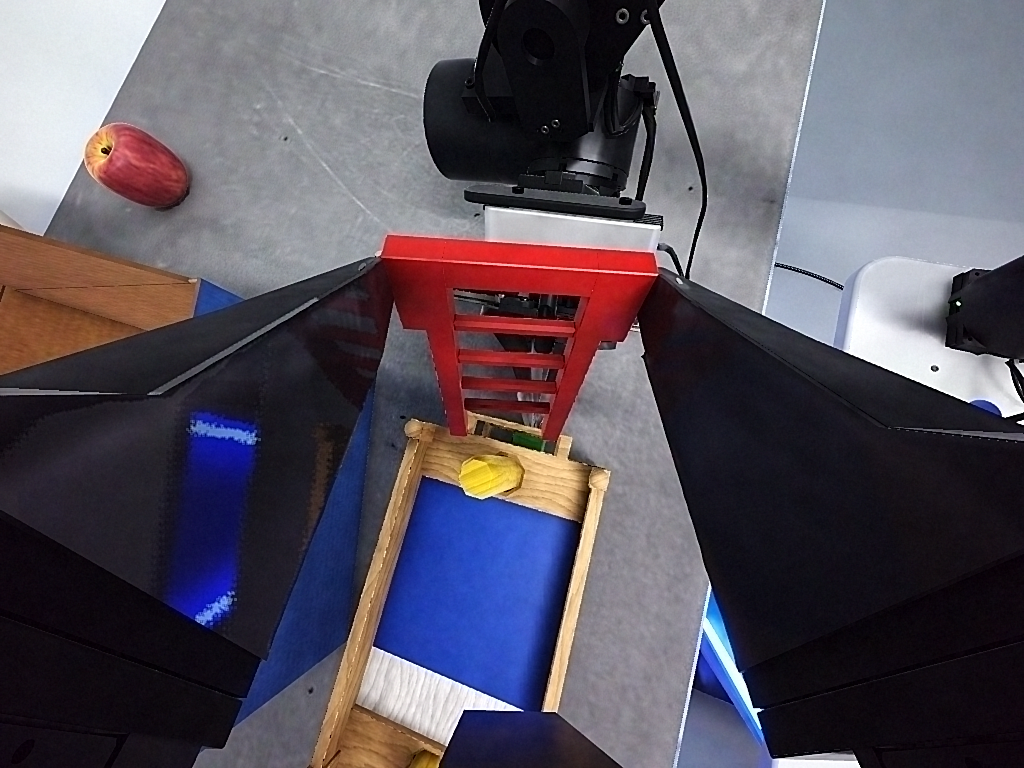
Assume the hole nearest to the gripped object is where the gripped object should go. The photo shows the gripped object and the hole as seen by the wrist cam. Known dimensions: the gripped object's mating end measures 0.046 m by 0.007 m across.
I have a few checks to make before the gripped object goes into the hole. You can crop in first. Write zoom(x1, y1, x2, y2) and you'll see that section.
zoom(250, 160, 670, 580)
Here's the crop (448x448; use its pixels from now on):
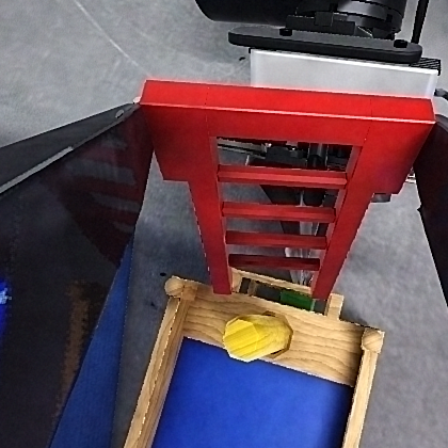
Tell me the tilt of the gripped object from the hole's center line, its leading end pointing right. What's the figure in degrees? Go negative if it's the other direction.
-13
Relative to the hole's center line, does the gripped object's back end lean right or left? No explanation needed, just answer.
right
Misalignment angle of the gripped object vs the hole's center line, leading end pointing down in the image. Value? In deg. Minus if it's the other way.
18
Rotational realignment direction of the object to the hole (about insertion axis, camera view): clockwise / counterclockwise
clockwise
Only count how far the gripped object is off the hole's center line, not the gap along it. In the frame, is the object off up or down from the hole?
down
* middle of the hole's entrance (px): x=280, y=293
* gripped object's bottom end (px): x=271, y=293
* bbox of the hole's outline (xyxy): [234, 274, 329, 314]
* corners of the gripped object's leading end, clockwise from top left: x=219, y=285, x=323, y=290, x=323, y=301, x=217, y=295
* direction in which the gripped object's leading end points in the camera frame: [-0.05, 0.50, 0.87]
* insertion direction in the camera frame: [0.18, 0.20, 0.96]
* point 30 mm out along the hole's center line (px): x=268, y=289
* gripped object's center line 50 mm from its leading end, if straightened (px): x=237, y=281
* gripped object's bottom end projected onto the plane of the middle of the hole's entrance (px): x=286, y=298
